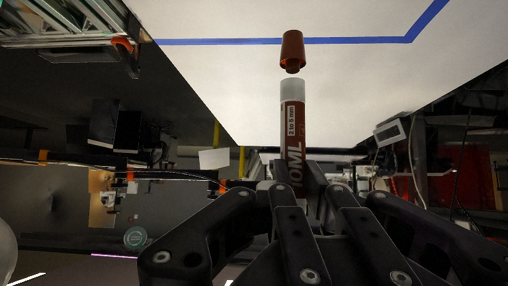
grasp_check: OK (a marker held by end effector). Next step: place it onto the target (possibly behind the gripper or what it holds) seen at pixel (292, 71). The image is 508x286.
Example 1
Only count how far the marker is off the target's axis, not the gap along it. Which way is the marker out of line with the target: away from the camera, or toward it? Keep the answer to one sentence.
It is out of line away from the camera.
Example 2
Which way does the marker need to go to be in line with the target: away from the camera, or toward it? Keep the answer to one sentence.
It needs to go toward the camera.
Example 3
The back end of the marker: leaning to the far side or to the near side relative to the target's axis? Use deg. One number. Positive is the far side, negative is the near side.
1
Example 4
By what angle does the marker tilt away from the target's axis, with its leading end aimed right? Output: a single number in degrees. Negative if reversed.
0
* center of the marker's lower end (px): (292, 82)
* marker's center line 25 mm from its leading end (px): (292, 115)
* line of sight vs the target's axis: 64 deg
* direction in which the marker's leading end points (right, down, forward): [0.02, -0.99, 0.17]
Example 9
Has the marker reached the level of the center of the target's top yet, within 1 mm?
no
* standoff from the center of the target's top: 6.8 mm
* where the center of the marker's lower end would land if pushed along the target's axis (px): (292, 73)
